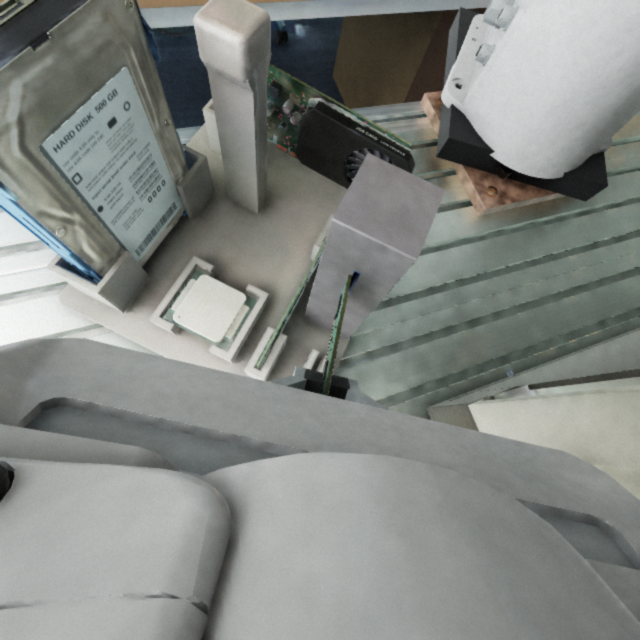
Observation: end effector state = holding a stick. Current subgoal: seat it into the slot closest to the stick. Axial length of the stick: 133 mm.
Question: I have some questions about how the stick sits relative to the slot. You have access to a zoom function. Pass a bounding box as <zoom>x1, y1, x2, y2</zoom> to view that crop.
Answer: <zoom>200, 250, 400, 450</zoom>
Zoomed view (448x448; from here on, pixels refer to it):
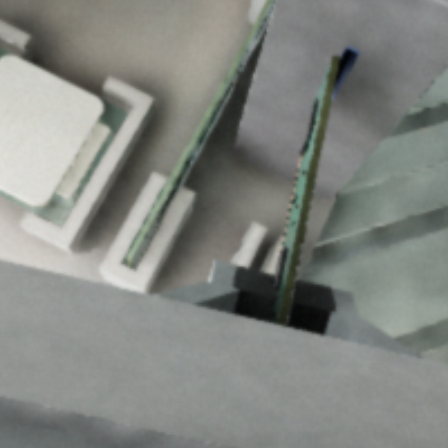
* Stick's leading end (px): (324, 83)
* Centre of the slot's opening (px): (335, 78)
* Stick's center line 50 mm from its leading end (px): (282, 284)
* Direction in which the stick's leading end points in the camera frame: [0.21, -0.92, 0.34]
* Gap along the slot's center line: 4 mm
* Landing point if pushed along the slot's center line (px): (330, 70)
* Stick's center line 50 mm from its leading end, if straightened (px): (235, 268)

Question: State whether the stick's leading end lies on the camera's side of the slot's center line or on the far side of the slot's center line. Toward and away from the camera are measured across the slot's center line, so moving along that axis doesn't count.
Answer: Camera's side
